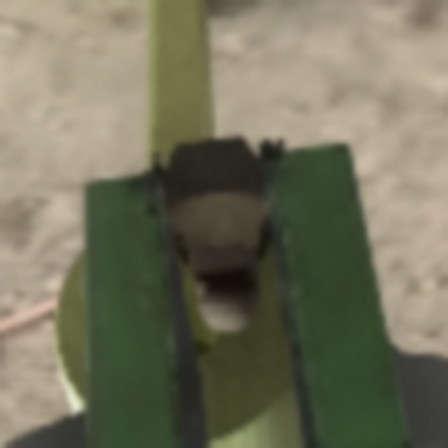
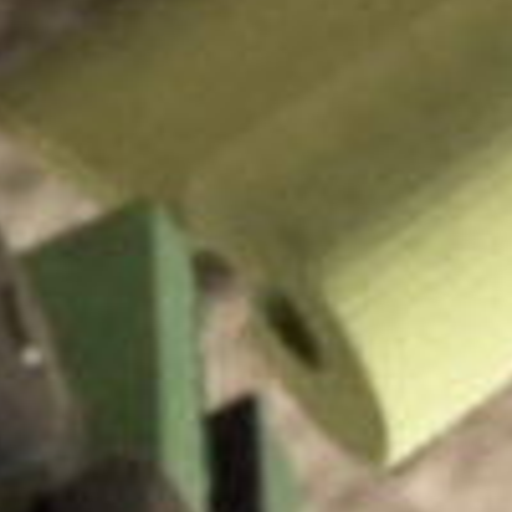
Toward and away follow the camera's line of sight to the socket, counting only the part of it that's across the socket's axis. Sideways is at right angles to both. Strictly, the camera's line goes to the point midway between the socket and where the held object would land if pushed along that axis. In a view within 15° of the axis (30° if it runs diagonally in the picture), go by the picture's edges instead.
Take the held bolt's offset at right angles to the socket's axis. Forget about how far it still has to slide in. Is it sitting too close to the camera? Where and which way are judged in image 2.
Yes
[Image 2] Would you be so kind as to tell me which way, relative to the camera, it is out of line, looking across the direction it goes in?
Toward the camera
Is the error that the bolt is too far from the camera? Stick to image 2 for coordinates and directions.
No
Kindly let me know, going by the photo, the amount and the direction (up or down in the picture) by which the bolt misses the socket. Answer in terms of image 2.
Up, 4.5 mm
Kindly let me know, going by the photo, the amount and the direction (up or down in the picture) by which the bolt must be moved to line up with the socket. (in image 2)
Down, 4.5 mm
